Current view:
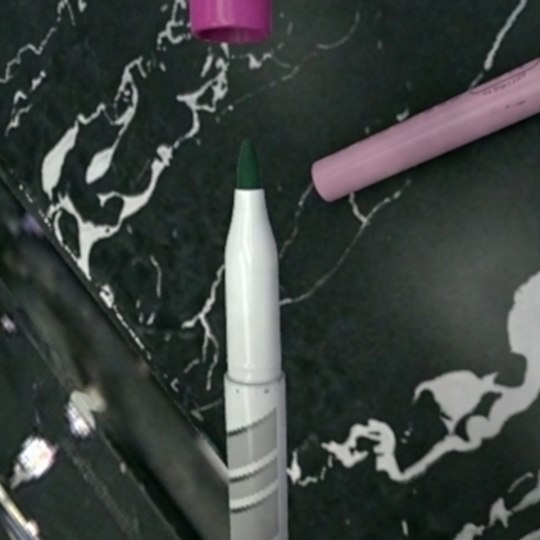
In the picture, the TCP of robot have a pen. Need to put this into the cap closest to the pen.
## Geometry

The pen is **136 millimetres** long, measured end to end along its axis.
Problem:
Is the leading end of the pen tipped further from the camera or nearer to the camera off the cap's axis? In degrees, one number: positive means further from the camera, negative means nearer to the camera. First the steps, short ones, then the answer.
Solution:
Leading end at (248, 139)
50 mm back along its center line: (257, 450)
If it were straight, that would be at (257, 468)
The difference has a component of 14.2 px further from the camera
At about 1.85 px/mm, that's 14.2 / 1.85 = 7.7 mm
Its rear end leans asin(7.7 / 50) = 9° that way, so its leading end points nearer to the camera
Answer: -9
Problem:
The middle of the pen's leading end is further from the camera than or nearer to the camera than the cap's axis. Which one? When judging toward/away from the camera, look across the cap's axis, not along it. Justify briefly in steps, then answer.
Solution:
Leading end at (248, 139), cap at (231, 35)
Gap along the axis ≈ 12.9 mm
Pushed straight in, it lands at (245, 41)
Its miss has a component of 6.2 px further from the camera
Scale that way ≈ 1.54 px/mm
Offset = 6.2 / 1.54 = 4.0 mm
Answer: further
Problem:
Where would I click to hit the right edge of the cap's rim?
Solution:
(266, 35)
